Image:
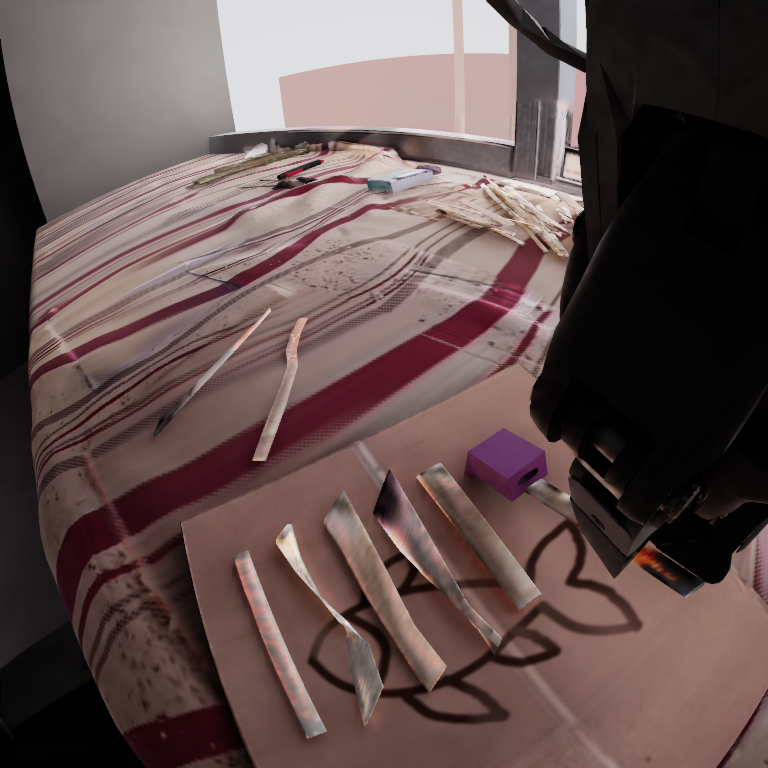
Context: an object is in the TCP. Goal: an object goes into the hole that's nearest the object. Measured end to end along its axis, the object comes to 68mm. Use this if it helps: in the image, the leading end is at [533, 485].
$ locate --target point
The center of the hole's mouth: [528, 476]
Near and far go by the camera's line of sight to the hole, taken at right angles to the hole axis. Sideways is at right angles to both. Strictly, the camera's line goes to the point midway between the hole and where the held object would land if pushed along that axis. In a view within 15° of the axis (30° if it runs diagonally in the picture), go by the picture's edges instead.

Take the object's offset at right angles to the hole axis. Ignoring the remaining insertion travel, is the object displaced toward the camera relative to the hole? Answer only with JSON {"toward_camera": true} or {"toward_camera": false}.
{"toward_camera": false}
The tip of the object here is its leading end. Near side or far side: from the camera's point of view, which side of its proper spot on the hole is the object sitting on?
Far side
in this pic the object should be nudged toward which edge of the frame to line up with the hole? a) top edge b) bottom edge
a
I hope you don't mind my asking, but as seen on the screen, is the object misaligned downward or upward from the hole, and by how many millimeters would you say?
Downward, 1.5 mm
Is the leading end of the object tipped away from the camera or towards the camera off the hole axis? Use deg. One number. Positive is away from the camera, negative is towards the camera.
-0.5
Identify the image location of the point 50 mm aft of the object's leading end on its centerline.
[648, 560]
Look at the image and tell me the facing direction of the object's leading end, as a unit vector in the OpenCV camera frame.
[-0.42, -0.27, 0.87]
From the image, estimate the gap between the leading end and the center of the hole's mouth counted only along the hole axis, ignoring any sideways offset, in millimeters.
2.4 mm
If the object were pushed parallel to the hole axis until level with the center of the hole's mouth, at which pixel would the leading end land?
[528, 482]
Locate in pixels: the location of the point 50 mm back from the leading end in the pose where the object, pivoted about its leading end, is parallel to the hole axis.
[647, 561]
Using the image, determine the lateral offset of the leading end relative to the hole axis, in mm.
2.7 mm
